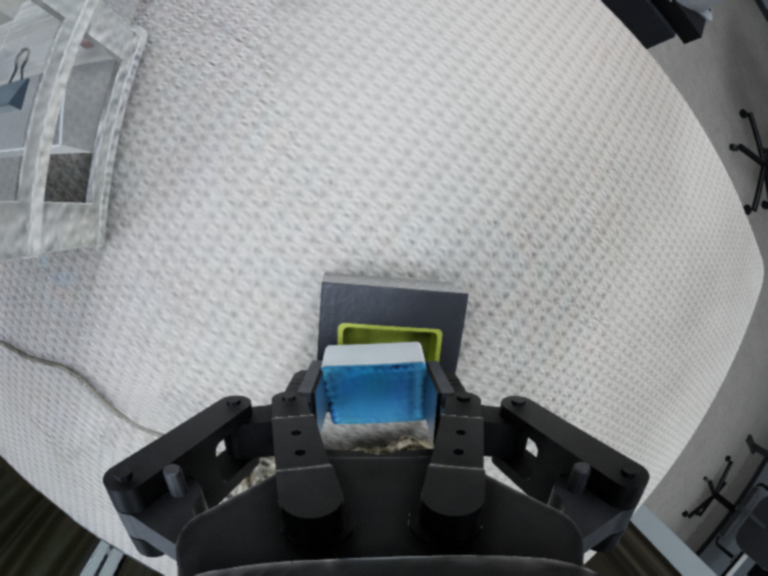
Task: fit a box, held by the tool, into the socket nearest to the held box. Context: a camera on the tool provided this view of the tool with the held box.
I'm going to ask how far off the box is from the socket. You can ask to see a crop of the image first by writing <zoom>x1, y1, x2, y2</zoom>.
<zoom>240, 240, 440, 440</zoom>
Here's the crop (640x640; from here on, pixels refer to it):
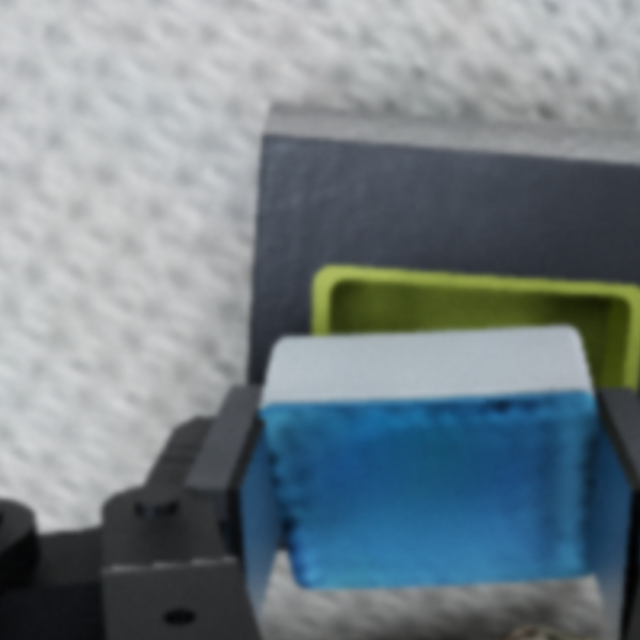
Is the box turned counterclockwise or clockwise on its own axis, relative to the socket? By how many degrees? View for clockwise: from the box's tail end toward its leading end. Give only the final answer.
counterclockwise, 9°
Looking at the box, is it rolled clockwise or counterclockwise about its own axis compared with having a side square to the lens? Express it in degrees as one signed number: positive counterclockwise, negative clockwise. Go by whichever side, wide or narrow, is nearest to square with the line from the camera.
+2
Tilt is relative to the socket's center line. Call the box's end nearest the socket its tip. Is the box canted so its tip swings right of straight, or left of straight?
Right
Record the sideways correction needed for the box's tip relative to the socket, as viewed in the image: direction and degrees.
Left, 8°
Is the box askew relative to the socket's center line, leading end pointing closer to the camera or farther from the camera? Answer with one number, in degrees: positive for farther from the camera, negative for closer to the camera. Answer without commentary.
-8
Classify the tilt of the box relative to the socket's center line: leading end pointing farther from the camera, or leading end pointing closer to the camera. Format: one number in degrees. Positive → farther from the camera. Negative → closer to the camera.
-8
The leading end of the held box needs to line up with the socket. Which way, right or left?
right
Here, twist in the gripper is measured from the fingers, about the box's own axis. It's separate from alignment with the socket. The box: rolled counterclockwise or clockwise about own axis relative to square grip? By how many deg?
counterclockwise, 4°
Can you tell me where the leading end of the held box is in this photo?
[434, 420]
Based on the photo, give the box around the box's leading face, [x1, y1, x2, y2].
[273, 319, 585, 508]
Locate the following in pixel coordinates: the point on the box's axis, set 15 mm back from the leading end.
[435, 481]
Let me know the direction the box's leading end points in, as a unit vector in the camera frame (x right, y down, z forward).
[-0.03, -0.35, 0.94]
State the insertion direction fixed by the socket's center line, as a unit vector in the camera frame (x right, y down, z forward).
[-0.13, -0.18, 0.97]
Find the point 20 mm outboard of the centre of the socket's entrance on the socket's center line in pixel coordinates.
[498, 449]
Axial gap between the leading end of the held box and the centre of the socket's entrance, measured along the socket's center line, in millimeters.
7.4 mm
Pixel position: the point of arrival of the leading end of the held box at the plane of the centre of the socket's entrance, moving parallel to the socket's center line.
[429, 401]
